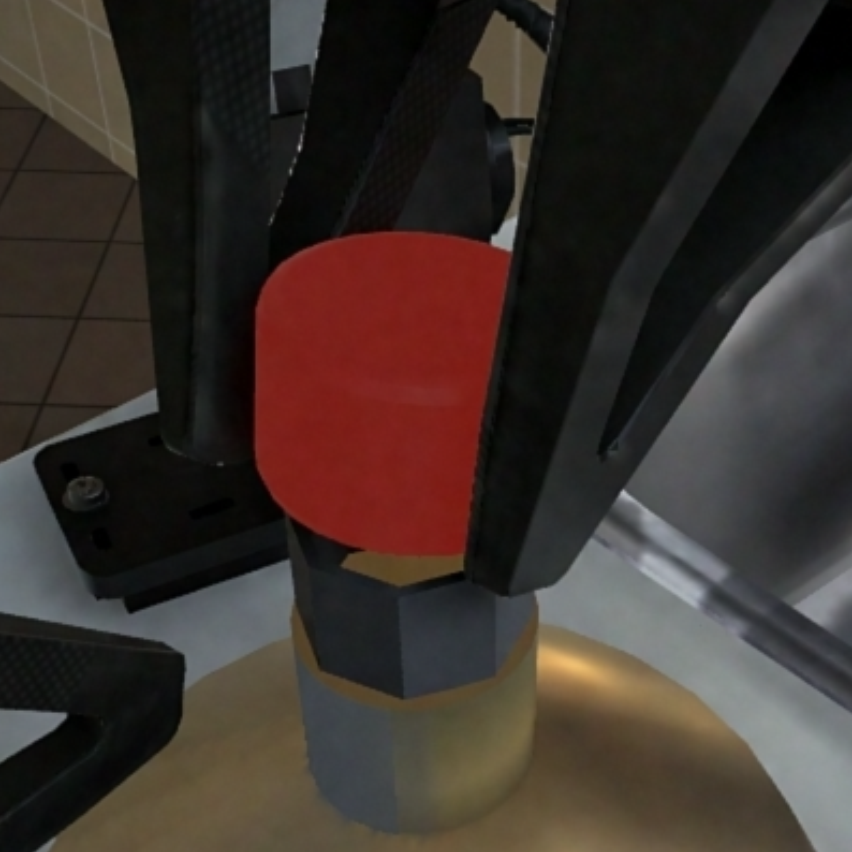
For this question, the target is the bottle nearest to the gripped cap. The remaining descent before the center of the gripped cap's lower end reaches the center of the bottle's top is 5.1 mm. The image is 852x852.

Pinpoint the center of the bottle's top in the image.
(409, 504)
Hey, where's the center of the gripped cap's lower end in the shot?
(412, 469)
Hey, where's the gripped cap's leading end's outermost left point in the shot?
(256, 464)
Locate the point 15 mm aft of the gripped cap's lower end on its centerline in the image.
(422, 343)
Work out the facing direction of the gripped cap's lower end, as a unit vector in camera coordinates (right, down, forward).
[-0.12, 0.81, 0.58]
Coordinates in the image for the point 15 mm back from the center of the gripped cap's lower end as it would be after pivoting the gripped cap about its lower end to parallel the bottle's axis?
(406, 354)
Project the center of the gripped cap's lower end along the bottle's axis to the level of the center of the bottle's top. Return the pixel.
(413, 505)
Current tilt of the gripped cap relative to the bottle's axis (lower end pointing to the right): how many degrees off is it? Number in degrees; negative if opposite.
-6
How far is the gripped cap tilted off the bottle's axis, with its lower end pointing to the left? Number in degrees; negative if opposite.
6
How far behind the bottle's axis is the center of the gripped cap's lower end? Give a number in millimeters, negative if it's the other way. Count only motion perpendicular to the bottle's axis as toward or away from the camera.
-0.2
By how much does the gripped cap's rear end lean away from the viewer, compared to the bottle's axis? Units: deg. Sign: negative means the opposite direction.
7
